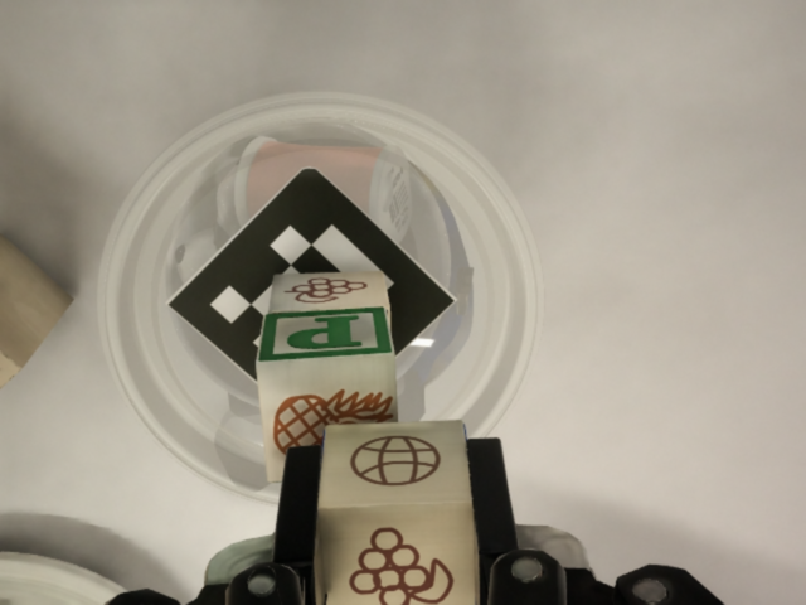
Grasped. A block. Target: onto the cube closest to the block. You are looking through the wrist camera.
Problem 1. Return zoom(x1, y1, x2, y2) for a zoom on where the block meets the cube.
zoom(180, 185, 600, 605)
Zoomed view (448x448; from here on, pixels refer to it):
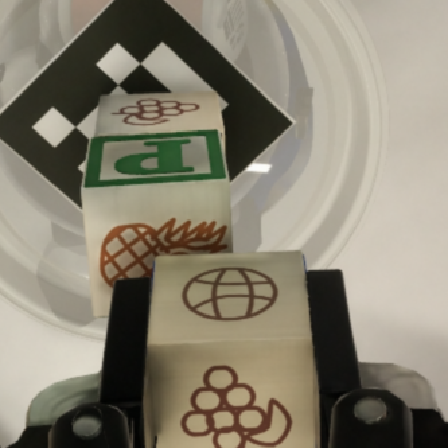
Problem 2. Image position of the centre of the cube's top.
[160, 250]
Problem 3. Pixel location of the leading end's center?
[231, 314]
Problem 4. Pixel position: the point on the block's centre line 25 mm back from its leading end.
[233, 394]
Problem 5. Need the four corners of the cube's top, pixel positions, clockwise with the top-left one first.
[79, 187], [230, 177], [236, 309], [92, 320]
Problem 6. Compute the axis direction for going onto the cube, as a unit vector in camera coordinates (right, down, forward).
[-0.08, -0.33, 0.94]
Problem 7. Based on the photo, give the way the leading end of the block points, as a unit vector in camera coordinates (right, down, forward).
[-0.02, -0.40, 0.92]
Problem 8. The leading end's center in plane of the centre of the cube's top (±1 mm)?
No
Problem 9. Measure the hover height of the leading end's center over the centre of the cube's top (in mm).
5.0 mm
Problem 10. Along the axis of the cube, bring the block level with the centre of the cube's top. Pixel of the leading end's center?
[229, 302]
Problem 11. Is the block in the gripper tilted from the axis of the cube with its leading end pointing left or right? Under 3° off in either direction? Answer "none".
Right
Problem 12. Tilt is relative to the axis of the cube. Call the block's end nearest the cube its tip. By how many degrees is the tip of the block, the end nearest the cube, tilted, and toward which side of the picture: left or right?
3.8° to the right
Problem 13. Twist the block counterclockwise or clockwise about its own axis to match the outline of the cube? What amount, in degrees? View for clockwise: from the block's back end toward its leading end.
Counterclockwise, 0.2°
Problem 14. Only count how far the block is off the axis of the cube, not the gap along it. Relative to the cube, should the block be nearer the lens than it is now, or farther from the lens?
Nearer
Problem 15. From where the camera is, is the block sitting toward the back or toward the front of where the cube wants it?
back
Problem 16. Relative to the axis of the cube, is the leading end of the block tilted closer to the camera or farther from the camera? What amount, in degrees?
Closer, 3.9°
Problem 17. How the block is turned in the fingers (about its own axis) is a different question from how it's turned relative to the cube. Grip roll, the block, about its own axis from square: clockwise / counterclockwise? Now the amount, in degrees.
Clockwise, 0.8°
